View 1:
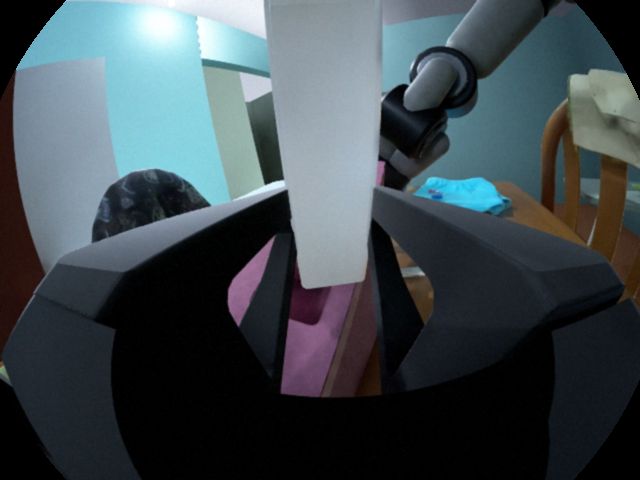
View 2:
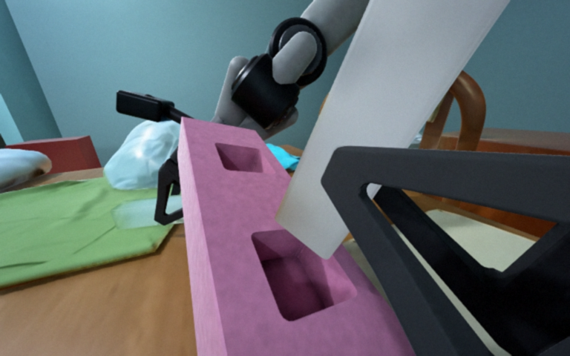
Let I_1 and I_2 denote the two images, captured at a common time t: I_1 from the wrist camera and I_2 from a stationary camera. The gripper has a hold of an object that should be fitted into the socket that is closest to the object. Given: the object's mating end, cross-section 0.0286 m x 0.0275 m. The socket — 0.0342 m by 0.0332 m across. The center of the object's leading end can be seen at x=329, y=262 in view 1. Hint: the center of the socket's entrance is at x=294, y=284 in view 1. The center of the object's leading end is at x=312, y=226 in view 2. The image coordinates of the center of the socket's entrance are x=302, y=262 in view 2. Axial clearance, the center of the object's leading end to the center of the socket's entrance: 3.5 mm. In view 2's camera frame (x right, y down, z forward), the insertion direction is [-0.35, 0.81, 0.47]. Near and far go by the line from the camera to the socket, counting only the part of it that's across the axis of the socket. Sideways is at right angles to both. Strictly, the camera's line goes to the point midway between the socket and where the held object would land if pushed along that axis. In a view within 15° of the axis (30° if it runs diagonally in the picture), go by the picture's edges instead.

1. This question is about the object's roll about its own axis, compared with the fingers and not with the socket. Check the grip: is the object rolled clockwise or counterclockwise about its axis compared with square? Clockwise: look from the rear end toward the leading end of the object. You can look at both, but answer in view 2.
Counterclockwise
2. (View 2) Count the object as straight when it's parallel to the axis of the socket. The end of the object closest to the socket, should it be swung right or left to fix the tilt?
It should be swung left.
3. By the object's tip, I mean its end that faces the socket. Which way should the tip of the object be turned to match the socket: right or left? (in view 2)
Left
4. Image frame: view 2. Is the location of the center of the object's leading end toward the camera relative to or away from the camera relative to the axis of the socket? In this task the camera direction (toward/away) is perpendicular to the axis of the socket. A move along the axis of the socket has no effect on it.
Away
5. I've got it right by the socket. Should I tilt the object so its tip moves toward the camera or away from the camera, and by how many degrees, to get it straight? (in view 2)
Tip away from the camera, 2°
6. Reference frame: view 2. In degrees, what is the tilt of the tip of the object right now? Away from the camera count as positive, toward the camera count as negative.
-2°
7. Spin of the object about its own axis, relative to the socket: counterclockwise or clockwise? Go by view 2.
Counterclockwise
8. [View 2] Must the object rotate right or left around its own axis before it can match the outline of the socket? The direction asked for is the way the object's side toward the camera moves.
Left
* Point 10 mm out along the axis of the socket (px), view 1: x=290, y=270
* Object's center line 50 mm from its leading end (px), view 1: x=324, y=159
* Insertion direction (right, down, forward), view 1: [0.07, 0.71, 0.70]
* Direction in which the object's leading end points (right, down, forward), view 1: [0.05, 0.74, 0.67]
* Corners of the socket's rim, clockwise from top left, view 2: x=249, y=233, x=312, y=225, x=360, y=294, x=285, y=327
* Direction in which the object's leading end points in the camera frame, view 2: [-0.34, 0.83, 0.44]
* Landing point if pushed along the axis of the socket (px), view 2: x=309, y=231
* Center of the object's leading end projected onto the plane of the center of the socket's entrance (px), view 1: x=329, y=267
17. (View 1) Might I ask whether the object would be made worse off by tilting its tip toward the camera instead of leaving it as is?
Yes
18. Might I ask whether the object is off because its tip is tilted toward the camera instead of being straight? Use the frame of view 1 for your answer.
Yes
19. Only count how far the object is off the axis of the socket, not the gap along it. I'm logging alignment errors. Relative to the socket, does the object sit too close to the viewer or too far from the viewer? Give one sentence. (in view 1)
It sits too far from the viewer.
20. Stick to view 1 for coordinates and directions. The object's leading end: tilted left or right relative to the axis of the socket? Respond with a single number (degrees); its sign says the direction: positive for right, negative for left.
-1
